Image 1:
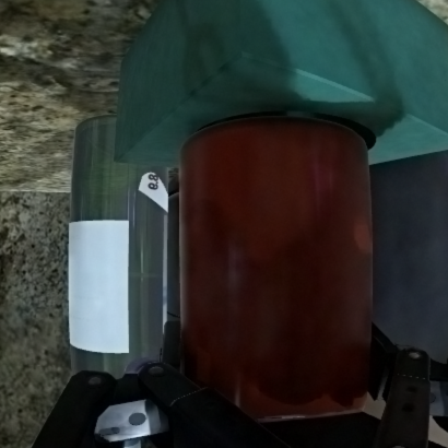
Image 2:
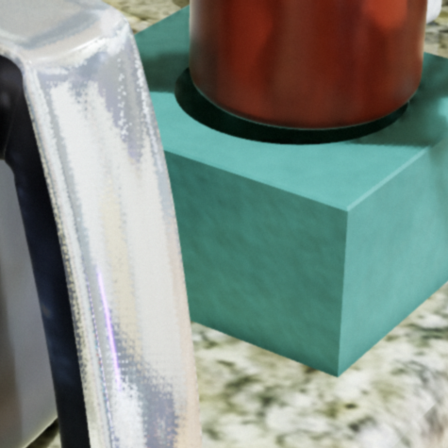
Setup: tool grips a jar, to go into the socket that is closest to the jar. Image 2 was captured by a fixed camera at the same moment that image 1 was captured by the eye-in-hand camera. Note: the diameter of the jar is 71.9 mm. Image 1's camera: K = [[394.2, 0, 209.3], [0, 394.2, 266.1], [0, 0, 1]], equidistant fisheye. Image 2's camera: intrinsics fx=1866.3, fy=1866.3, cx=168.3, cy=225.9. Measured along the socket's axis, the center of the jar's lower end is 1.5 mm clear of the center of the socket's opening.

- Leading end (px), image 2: (304, 81)
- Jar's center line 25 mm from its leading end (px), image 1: (275, 207)
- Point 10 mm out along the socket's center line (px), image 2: (292, 62)
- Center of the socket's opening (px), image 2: (291, 91)
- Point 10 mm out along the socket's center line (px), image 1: (284, 167)
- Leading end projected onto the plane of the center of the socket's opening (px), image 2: (304, 85)
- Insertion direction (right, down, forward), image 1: [0.01, -1.00, -0.03]
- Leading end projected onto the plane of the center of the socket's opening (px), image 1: (272, 140)

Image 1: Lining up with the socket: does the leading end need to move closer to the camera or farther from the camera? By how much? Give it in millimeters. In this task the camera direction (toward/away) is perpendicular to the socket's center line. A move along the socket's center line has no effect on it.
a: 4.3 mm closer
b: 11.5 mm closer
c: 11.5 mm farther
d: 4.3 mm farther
d
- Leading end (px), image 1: (273, 144)
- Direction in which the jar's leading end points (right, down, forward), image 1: [-0.01, -1.00, -0.02]

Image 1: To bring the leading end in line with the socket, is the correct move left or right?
Right
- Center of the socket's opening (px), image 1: (284, 143)

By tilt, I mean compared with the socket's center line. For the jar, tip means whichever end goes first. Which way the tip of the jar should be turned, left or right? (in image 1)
It should be turned to the right.

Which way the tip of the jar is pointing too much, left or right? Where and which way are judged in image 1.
It points too much to the left.
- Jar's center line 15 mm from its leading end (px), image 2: (306, 37)

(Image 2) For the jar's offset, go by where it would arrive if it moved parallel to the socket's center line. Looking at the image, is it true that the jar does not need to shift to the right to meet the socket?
Yes
